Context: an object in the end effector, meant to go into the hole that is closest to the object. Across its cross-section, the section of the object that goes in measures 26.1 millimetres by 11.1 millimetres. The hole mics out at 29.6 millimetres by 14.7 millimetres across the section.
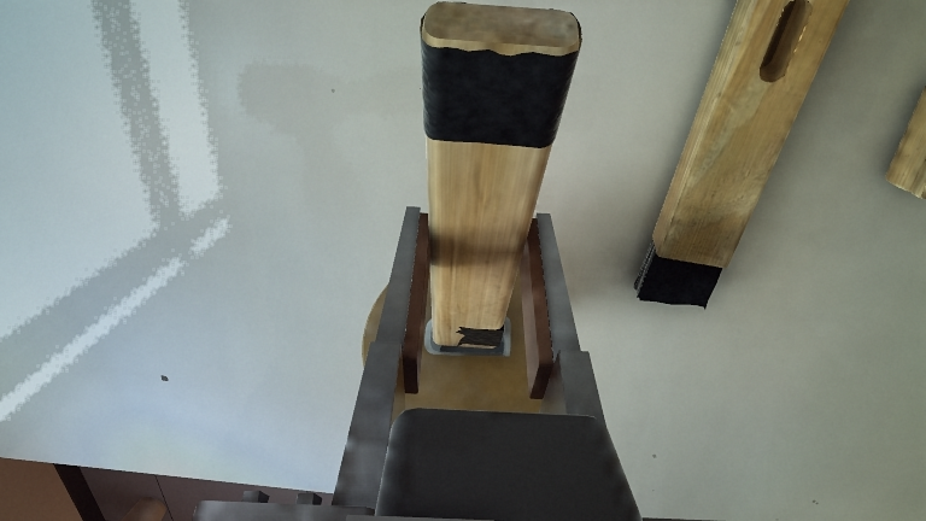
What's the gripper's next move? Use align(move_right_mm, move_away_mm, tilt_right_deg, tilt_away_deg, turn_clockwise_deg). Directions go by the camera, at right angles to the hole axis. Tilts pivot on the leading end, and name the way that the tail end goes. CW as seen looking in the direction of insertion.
align(0.6, 1.4, -7, 4, 0)
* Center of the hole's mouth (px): (467, 335)
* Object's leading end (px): (465, 335)
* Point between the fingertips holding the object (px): (476, 234)
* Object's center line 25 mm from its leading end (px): (468, 309)
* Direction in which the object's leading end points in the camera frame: [-0.04, 0.50, 0.87]
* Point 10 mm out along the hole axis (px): (464, 324)
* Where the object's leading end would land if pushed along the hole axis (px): (466, 338)
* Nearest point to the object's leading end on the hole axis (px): (466, 332)
